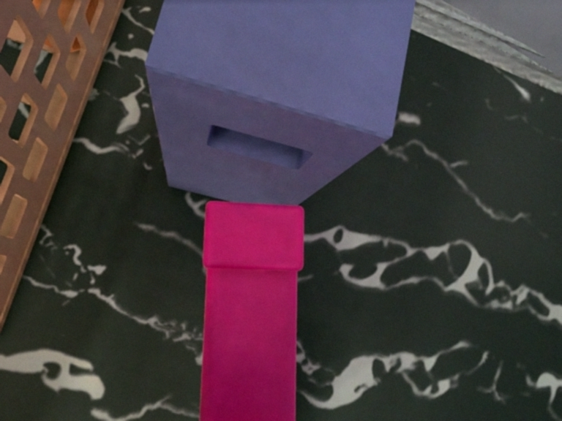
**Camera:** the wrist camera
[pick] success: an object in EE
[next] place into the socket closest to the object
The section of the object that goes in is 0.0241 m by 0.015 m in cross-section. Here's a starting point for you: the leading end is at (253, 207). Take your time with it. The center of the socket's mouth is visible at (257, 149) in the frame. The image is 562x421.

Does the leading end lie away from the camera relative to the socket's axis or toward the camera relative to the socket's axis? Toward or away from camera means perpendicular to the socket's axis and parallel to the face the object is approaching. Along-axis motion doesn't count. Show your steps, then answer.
Leading end at (253, 207), socket at (257, 149)
Gap along the axis ≈ 16.5 mm
Pushed straight in, it lands at (267, 148)
Its miss has a component of 3.2 px toward the camera
Scale that way ≈ 1.21 px/mm
Offset = 3.2 / 1.21 = 2.6 mm
Answer: toward
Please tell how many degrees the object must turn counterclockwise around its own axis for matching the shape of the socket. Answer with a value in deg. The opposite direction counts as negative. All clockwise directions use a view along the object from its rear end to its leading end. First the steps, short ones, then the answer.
Across its leading end, its midline runs from (205, 205) to (299, 210)
Matched to the socket, that would run from (205, 204) to (298, 210)
So it's rolled about 2° counterclockwise
Answer: -2
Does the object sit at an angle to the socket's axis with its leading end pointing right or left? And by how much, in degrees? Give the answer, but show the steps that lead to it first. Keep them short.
Leading end at (253, 207)
50 mm back along its center line: (245, 415)
If it were straight, that would be at (206, 411)
The difference has a component of 39.5 px right
At about 4.25 px/mm, that's 39.5 / 4.25 = 9.3 mm
Its rear end leans asin(9.3 / 50) = 11° that way, so its leading end points left
Answer: 11° left
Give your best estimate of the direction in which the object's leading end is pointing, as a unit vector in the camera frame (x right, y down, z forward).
[0.02, -0.98, 0.18]
